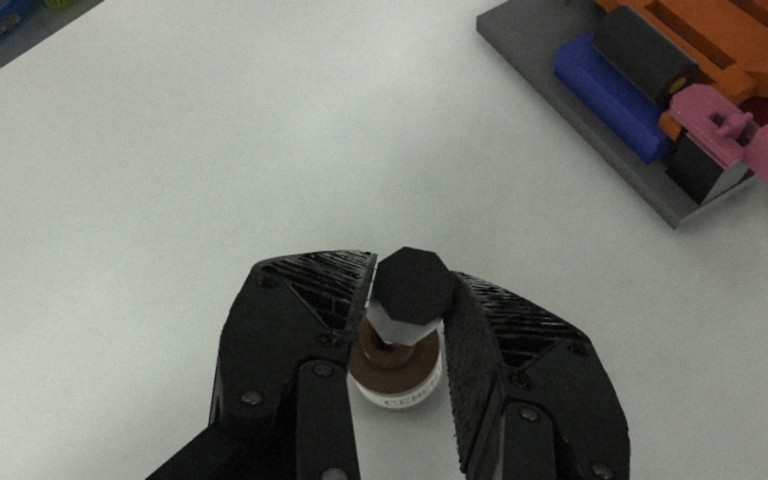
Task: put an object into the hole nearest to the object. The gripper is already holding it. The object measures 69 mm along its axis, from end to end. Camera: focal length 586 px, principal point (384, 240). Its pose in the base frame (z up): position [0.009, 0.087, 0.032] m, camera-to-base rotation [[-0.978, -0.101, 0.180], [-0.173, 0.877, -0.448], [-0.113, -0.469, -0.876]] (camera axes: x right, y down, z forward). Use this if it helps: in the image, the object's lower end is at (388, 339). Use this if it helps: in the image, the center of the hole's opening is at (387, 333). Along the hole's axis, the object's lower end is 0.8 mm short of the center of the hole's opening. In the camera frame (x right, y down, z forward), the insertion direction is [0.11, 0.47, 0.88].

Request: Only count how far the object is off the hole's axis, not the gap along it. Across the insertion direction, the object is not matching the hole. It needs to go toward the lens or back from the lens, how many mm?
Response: Back from the lens, 2.6 mm.
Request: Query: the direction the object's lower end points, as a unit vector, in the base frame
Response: [0.22, -0.07, -0.97]
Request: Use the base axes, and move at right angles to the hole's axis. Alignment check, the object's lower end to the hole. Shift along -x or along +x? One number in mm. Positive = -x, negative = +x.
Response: -1.0
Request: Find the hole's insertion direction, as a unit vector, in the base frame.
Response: [0.00, 0.00, -1.00]
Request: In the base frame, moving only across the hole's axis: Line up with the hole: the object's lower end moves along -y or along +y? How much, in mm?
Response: 2.4 mm -y
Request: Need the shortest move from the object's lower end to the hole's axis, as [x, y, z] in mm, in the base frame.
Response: [1.0, -2.4, 0.0]
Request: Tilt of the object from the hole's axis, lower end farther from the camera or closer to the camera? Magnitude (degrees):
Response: 9.5° farther
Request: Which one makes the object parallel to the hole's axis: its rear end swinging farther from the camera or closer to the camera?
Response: farther
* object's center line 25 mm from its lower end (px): (395, 323)
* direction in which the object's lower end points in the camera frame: [-0.10, 0.37, 0.92]
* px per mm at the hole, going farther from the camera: 2.4
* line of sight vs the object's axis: 13.8°
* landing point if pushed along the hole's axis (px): (388, 340)
